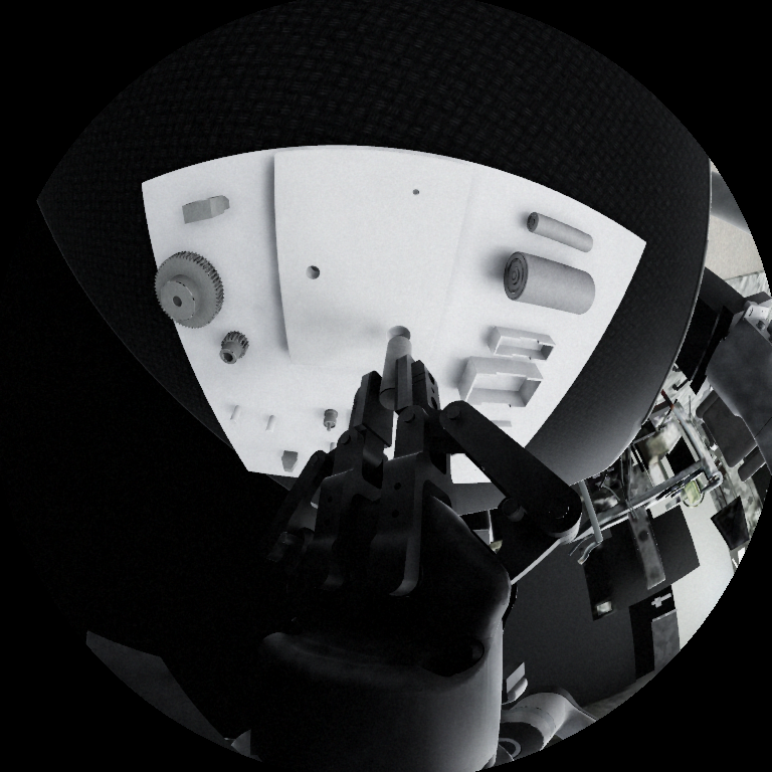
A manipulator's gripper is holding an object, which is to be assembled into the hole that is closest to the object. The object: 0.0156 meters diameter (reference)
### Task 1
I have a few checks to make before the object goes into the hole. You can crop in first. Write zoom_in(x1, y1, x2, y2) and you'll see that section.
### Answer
zoom_in(320, 270, 450, 400)
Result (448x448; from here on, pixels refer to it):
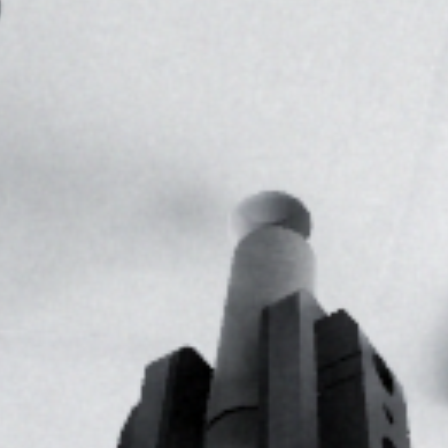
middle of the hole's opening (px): (269, 226)
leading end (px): (274, 261)
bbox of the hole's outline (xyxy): [228, 191, 311, 260]
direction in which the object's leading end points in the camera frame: [0.10, -0.66, 0.75]
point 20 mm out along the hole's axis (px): (275, 288)
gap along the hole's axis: 16.6 mm
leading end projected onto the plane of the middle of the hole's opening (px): (270, 211)
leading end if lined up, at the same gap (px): (274, 277)

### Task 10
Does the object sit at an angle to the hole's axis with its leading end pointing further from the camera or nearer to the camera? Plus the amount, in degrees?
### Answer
further, 4°

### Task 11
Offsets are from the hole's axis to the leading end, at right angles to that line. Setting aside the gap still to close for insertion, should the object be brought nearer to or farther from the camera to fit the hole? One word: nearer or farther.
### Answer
farther

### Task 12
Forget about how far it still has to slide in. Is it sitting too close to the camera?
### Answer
Yes

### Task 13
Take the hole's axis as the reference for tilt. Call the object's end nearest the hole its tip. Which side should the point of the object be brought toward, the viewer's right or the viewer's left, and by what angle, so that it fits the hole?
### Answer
The viewer's left, 6°

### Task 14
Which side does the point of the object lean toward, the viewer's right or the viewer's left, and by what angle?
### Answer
The viewer's right, 6°
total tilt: 7°
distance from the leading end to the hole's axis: 3.7 mm
